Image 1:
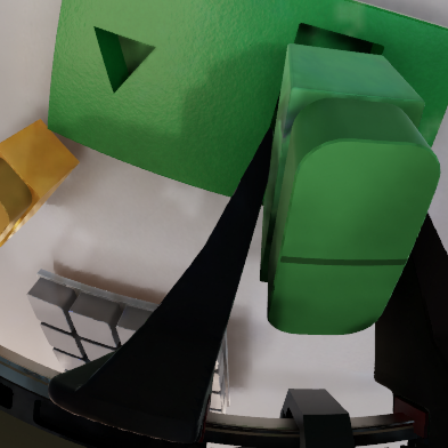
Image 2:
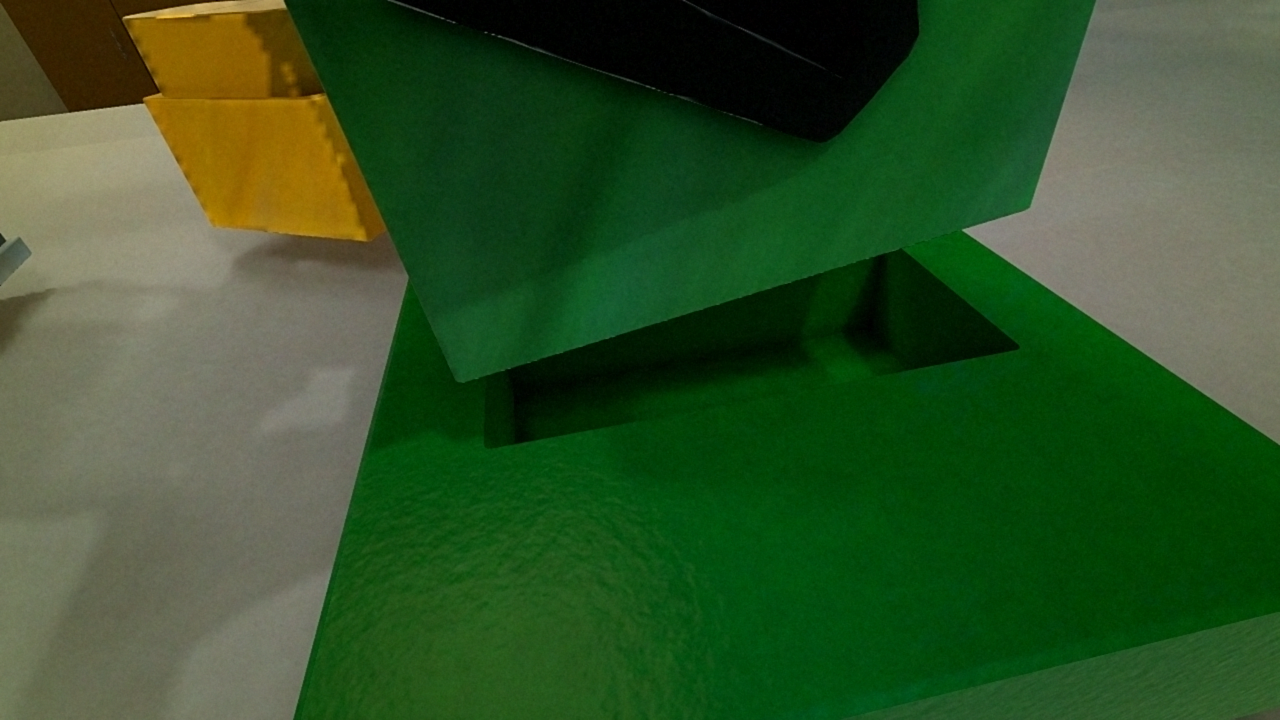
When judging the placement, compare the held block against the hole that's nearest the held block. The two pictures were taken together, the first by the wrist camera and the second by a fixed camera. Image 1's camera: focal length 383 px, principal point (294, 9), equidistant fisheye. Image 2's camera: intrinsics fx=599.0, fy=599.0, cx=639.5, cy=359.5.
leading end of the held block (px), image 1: (320, 137)
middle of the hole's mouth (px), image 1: (317, 115)
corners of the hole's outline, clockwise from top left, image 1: (299, 22), (385, 45), (332, 194), (255, 176)
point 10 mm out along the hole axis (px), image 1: (319, 126)
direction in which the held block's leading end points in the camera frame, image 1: [-0.03, -0.16, 0.99]
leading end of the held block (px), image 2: (707, 224)
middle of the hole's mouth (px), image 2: (724, 321)
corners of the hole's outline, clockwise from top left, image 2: (488, 300), (885, 235), (1023, 348), (483, 450)
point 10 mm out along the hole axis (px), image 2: (724, 254)
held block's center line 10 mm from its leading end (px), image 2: (701, 140)
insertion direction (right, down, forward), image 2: [0.08, 0.79, 0.60]
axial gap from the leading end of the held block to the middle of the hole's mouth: 14.5 mm
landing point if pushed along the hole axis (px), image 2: (708, 327)
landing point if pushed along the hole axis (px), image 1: (317, 121)
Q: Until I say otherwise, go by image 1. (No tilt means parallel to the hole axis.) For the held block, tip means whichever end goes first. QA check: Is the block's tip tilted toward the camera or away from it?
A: The tip is tilted 4° toward the camera.
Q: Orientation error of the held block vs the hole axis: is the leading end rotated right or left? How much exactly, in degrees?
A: left, 1°
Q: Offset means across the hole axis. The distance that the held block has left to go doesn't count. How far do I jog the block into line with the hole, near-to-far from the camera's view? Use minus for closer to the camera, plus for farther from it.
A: -2.4 mm
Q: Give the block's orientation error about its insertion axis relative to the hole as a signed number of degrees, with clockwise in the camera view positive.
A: -7°
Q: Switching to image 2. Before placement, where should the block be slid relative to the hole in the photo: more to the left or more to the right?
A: It should be slid more to the right.
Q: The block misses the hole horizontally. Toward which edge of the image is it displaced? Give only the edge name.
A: left
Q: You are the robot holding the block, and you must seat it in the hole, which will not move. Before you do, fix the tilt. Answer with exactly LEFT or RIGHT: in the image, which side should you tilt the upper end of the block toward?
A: RIGHT
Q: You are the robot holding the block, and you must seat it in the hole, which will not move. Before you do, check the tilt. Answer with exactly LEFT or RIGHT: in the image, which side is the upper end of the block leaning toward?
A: LEFT
